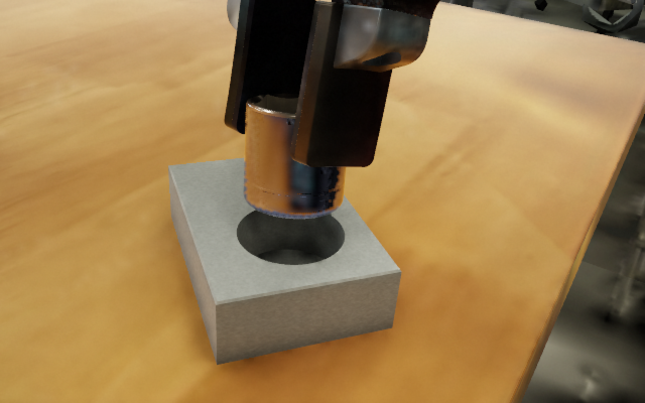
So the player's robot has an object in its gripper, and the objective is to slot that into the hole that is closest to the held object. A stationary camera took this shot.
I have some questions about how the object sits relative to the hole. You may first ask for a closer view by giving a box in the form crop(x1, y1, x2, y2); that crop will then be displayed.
crop(220, 120, 400, 300)
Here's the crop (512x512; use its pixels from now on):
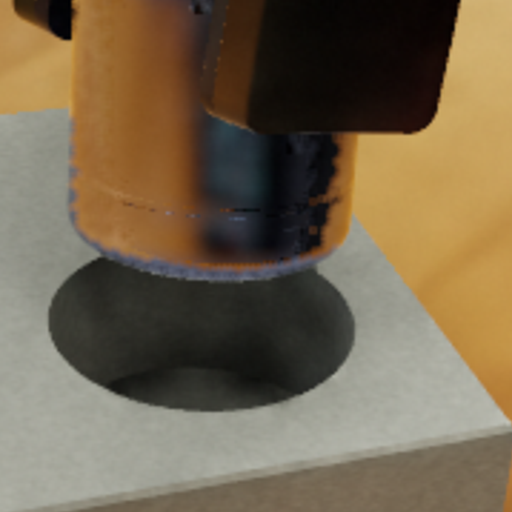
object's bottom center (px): (207, 235)
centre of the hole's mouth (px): (202, 319)
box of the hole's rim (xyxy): [48, 238, 354, 411]
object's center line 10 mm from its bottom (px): (214, 137)
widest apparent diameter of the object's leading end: 277 px
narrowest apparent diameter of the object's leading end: 97 px
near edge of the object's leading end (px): (205, 287)
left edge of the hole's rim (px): (48, 311)
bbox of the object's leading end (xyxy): [69, 189, 345, 288]
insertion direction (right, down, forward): [-0.07, 0.85, 0.52]
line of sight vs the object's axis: 69°
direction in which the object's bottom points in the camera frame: [-0.07, 0.94, 0.35]
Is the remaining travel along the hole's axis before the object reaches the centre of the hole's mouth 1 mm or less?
no
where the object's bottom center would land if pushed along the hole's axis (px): (204, 308)
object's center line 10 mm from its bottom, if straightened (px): (212, 144)
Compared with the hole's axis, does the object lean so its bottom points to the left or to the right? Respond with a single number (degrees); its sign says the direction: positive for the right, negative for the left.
0
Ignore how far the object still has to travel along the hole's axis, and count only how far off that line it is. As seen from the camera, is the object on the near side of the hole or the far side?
far
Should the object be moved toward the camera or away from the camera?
toward the camera
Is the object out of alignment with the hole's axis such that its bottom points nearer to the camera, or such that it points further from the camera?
nearer
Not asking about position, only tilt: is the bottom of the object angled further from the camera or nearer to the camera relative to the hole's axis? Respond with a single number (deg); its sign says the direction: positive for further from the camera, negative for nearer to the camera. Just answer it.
-11
